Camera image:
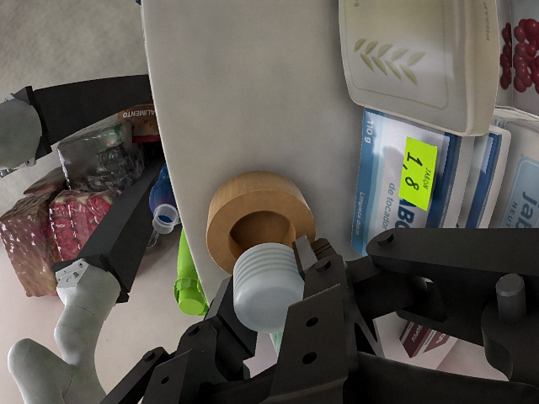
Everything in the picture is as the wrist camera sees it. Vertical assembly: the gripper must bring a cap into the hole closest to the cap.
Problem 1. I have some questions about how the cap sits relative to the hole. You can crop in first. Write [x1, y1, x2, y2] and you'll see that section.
[160, 160, 340, 340]
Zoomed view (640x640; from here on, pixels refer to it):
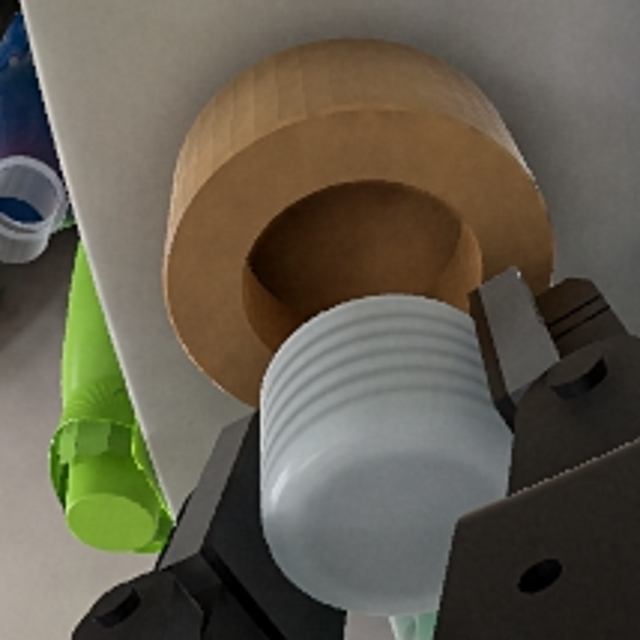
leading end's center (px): (386, 403)
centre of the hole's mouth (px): (363, 287)
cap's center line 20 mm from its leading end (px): (406, 515)
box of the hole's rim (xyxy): [241, 180, 482, 379]
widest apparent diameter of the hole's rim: 242 px
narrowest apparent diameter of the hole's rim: 197 px
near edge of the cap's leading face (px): (366, 296)
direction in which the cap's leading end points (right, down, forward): [-0.10, -0.36, 0.93]
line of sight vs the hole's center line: 36 degrees
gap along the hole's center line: 14.6 mm
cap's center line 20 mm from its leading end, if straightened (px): (411, 529)
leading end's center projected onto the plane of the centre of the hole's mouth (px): (372, 329)

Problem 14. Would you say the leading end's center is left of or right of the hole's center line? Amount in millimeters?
right, 0.1 mm

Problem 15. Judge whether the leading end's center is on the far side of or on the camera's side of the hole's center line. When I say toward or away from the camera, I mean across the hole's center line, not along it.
far side

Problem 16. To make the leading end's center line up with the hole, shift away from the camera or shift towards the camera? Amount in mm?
towards, 7.0 mm

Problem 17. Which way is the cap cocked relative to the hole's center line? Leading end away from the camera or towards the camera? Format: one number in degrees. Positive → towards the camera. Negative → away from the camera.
-7
